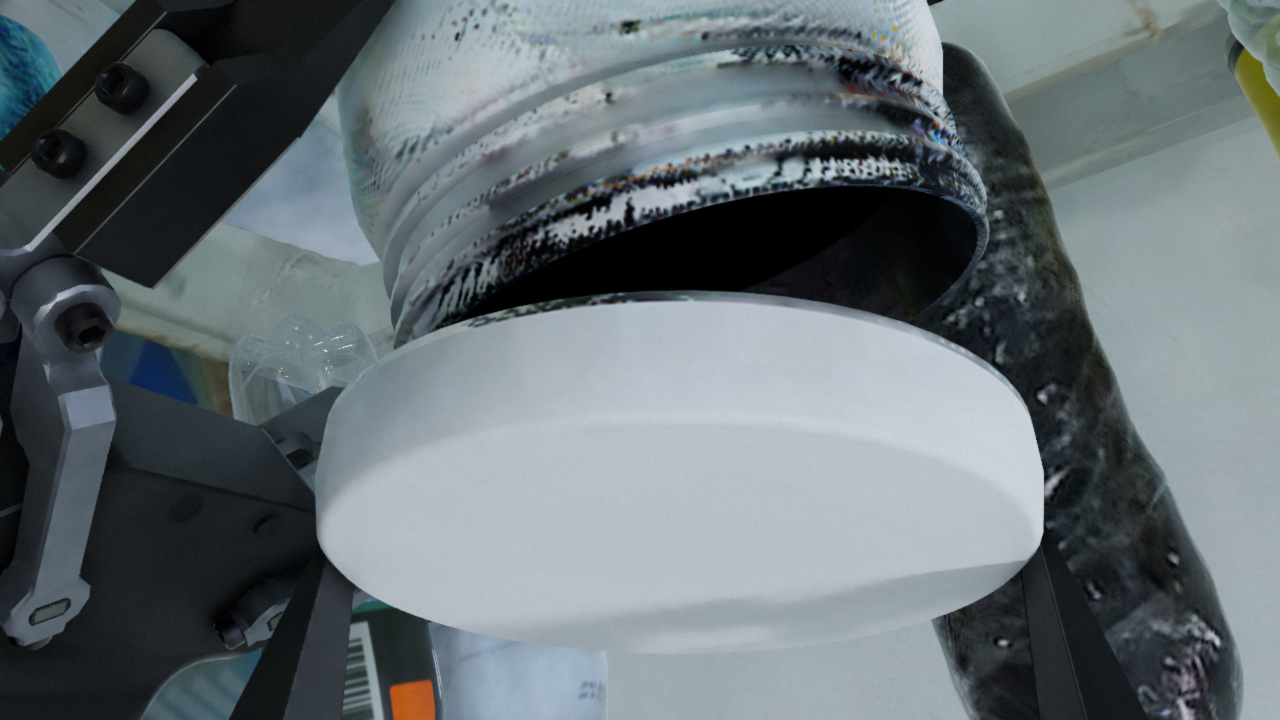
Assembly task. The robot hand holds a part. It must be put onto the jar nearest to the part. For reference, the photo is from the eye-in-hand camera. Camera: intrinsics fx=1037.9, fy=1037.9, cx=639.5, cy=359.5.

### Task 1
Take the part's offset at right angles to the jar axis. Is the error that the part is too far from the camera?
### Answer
No
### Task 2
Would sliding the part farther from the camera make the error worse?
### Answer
No
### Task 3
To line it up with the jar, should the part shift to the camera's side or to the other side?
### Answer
the other side
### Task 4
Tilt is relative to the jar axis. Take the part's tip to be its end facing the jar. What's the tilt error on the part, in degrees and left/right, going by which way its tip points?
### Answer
13° right
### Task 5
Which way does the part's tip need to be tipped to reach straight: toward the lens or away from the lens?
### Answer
Toward the lens, by 12°.
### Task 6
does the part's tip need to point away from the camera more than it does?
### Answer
no
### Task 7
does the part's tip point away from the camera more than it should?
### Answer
yes
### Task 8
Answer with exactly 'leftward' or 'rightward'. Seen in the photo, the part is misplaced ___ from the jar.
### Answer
leftward
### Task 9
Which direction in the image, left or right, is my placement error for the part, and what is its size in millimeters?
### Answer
Left, 8.6 mm
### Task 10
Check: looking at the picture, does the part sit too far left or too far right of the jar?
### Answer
Too far left
